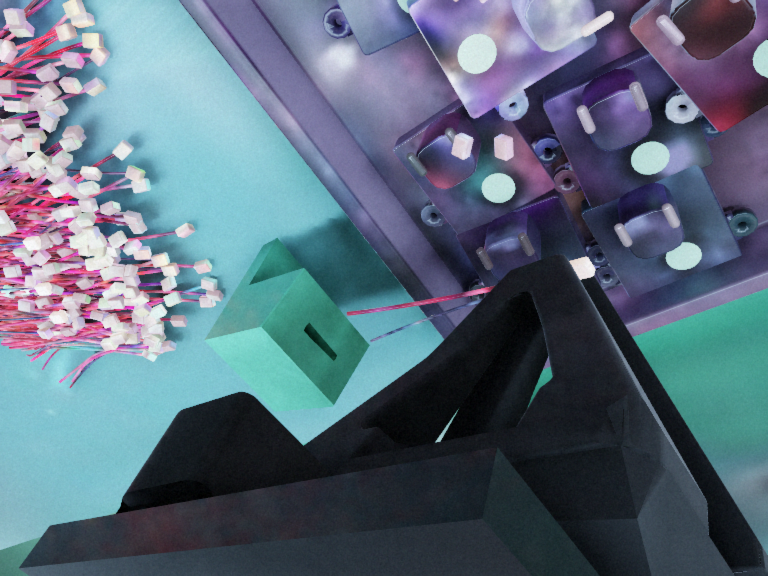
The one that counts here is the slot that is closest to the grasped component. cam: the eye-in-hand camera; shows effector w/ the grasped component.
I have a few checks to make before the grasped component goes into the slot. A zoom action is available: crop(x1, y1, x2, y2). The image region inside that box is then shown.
crop(270, 200, 520, 450)
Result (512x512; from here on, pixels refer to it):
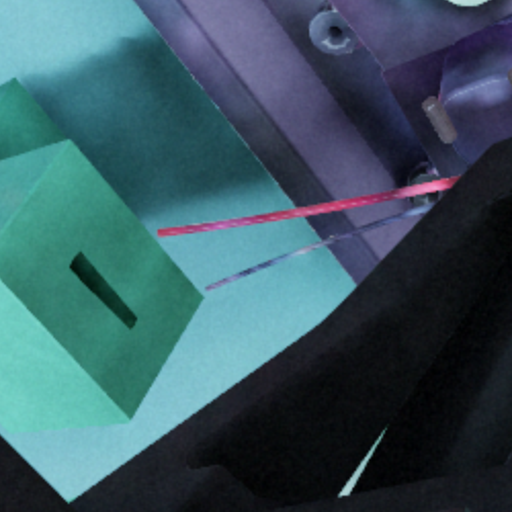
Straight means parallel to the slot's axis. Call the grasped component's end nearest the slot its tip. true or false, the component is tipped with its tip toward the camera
true
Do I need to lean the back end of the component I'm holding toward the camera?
Yes.
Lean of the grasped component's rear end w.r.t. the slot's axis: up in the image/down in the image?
up
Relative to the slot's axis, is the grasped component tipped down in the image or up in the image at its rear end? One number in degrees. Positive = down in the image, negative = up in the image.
-2
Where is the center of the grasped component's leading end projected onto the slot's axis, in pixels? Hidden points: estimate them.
[175, 278]
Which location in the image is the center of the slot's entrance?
[104, 292]
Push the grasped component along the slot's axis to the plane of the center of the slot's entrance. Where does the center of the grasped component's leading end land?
[111, 275]
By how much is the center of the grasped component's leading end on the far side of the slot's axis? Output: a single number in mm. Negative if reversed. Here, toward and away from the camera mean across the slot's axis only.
2.1
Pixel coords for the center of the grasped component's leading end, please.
[182, 260]
